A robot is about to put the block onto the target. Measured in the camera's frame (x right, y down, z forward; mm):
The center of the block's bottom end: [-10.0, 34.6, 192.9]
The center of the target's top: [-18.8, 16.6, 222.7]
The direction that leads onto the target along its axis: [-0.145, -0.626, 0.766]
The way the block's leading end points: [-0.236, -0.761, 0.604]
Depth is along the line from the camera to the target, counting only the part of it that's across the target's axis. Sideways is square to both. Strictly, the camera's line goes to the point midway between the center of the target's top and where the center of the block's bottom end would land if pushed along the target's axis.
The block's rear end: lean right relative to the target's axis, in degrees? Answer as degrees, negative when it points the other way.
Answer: 5
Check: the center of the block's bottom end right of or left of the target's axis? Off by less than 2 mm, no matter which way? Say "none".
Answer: right
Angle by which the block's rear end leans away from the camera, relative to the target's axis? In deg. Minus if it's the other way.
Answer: 12
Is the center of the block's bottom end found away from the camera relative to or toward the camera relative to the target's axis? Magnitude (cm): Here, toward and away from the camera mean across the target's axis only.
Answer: toward, 0.5 cm
